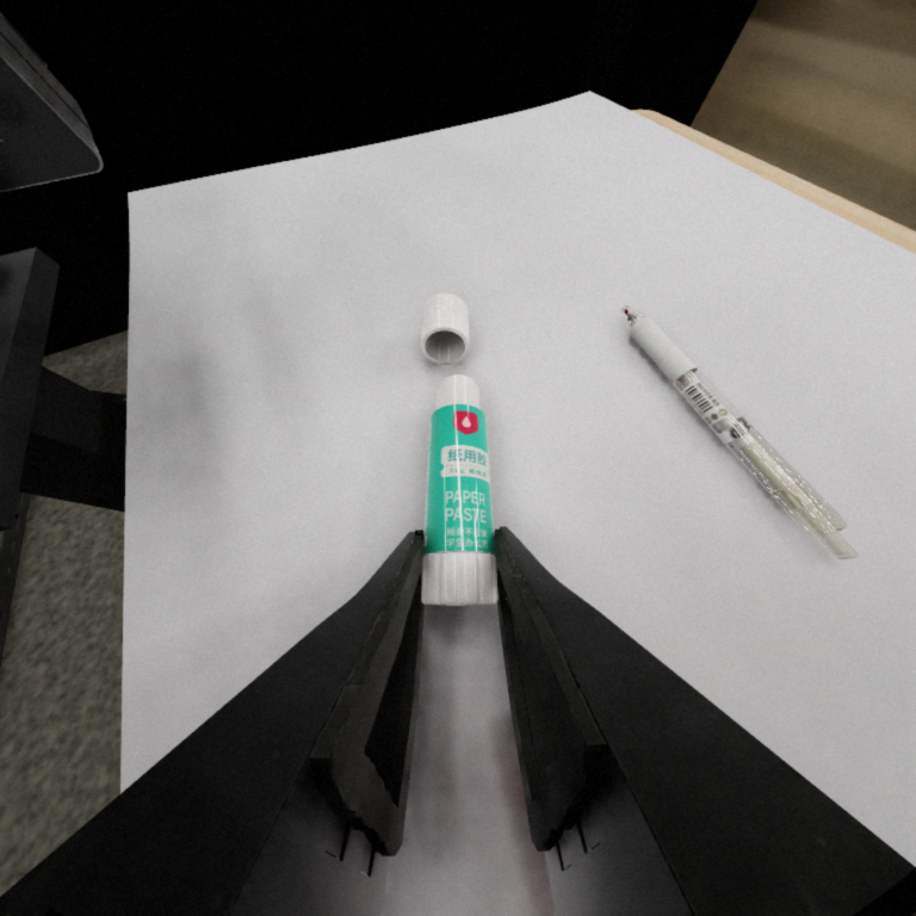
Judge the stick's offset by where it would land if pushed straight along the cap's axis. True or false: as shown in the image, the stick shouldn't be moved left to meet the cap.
False
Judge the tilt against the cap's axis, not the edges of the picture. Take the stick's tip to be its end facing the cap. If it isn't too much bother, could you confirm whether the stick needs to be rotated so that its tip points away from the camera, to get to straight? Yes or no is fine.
No
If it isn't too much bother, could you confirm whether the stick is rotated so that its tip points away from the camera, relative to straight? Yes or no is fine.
Yes
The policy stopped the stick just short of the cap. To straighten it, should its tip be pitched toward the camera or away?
Its tip should be pitched toward the camera.
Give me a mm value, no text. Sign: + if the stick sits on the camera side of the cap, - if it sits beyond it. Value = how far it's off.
2.4
